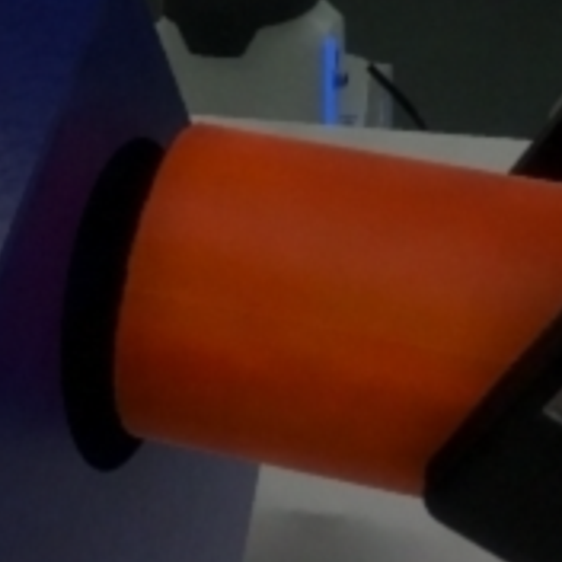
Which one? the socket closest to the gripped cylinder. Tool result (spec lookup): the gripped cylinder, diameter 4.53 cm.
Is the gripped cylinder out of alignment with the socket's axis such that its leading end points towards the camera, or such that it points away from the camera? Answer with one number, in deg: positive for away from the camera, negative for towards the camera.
-4
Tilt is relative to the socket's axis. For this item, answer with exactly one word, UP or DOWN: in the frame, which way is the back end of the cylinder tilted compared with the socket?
DOWN
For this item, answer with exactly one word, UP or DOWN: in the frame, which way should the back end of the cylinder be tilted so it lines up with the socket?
UP
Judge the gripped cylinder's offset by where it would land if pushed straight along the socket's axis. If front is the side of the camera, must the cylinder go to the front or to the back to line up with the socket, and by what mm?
To the front, 3.2 mm.
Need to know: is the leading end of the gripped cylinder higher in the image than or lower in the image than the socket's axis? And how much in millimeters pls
Higher, 3.9 mm
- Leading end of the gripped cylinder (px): [171, 275]
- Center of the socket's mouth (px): [134, 299]
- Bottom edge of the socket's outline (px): [114, 469]
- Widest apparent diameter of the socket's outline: 337 px
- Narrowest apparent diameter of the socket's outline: 120 px
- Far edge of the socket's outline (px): [184, 301]
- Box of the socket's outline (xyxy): [60, 137, 187, 471]
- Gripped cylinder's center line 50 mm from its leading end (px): [516, 341]
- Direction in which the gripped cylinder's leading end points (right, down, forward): [-0.98, -0.16, 0.14]
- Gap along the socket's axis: 4.0 mm
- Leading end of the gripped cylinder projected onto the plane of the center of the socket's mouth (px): [144, 272]
